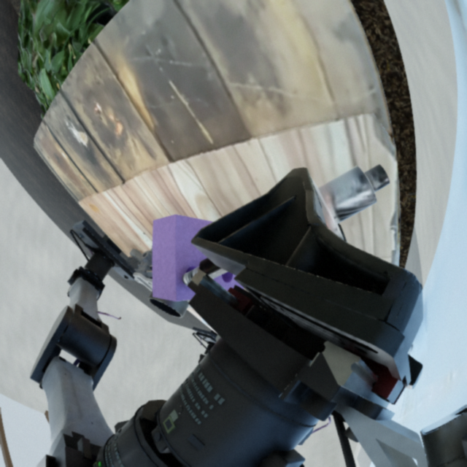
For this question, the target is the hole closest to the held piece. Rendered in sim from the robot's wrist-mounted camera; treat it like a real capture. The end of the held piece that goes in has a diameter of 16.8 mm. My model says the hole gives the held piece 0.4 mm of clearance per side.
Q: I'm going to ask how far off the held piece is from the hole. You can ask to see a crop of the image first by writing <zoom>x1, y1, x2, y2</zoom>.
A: <zoom>120, 240, 220, 340</zoom>
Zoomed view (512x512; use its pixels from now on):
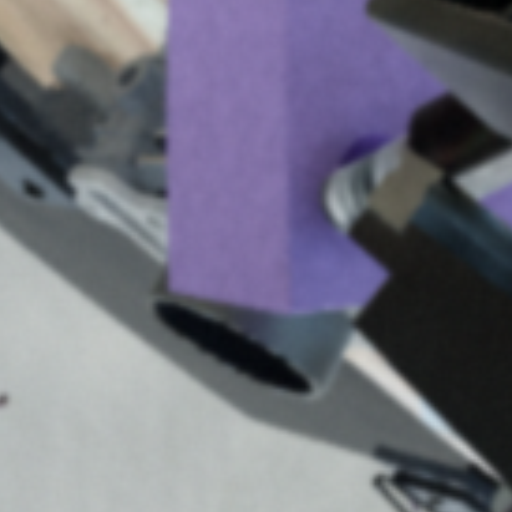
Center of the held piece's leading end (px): (344, 204)
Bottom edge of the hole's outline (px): (374, 234)
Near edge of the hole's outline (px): (337, 181)
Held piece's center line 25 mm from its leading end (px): (452, 149)
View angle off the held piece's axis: 49°
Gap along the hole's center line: 2.8 mm
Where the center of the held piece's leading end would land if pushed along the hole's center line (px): (333, 204)
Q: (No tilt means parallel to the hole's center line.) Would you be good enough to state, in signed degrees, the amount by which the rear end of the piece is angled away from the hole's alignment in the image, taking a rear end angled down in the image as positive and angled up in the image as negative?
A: -22°
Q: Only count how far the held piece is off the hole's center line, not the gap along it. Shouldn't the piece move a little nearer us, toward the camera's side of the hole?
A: No
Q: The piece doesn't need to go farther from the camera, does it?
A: Yes, it does.
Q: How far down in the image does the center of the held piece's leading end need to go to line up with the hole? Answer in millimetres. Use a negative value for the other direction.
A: -3.9
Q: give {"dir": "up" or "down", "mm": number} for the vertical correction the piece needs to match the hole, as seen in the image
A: {"dir": "up", "mm": 3.9}
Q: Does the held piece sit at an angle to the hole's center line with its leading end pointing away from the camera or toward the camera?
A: Toward
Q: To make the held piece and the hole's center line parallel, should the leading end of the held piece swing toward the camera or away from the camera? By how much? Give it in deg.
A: Away, 5°
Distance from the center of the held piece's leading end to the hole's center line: 10.4 mm
